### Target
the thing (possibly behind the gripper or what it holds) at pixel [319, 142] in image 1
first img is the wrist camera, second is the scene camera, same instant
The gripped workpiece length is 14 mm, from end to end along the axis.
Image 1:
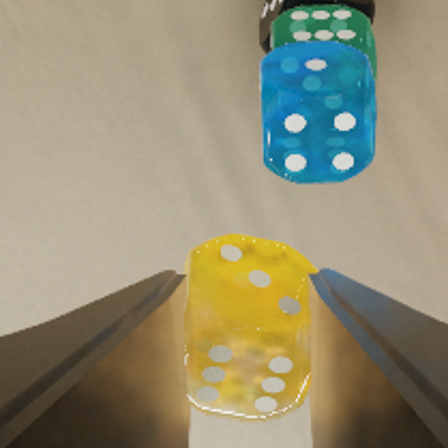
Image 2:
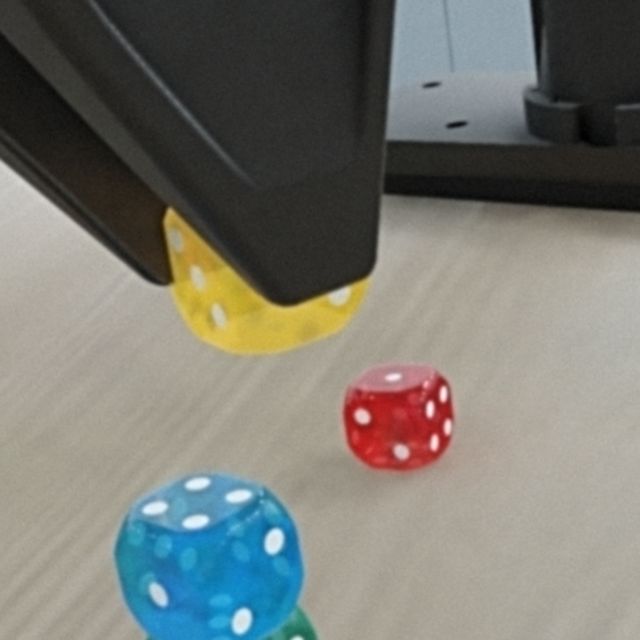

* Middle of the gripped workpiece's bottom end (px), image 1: (244, 278)
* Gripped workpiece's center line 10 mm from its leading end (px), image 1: (243, 348)
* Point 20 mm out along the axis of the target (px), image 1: (334, 252)
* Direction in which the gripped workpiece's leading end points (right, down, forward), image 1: [0.05, -0.54, 0.84]
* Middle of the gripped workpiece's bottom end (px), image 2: (275, 327)
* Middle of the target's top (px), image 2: (196, 501)
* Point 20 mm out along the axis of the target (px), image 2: (158, 314)
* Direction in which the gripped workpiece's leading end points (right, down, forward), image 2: [0.18, 0.91, 0.36]
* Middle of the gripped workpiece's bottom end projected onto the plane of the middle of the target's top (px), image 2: (304, 499)
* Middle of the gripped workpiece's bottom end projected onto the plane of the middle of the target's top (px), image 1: (242, 180)
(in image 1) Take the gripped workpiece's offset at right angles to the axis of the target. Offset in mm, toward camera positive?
-5 mm
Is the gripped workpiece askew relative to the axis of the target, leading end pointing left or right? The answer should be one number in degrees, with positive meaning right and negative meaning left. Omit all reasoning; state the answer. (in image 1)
1
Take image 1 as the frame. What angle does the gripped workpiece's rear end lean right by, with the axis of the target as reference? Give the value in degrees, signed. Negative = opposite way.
-1
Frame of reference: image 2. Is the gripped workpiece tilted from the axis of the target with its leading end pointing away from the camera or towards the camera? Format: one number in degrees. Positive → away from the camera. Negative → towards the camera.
0
